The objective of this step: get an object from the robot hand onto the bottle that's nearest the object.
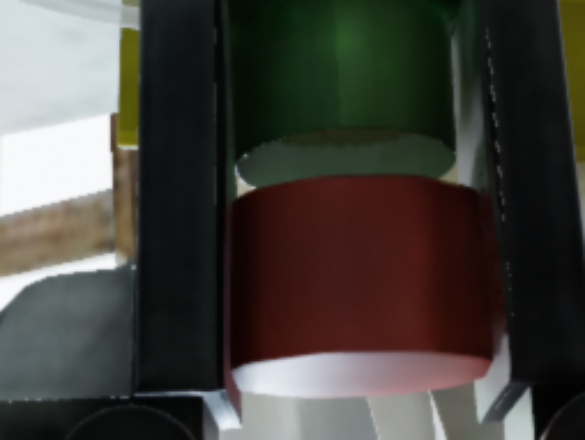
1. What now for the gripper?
Shift the object 4 mm to the far side. Then push it straight on.
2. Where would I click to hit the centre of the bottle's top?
[344, 167]
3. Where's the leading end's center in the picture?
[351, 211]
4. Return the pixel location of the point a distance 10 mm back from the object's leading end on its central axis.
[357, 325]
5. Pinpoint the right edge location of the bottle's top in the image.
[458, 161]
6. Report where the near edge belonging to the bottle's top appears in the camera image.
[342, 127]
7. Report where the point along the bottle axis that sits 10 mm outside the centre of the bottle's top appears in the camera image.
[350, 274]
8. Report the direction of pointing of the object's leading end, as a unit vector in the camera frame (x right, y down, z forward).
[-0.03, -0.94, 0.35]
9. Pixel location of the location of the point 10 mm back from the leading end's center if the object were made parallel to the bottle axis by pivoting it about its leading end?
[358, 324]
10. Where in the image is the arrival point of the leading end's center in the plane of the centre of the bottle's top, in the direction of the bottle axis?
[348, 153]
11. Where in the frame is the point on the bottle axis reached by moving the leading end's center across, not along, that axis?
[348, 224]
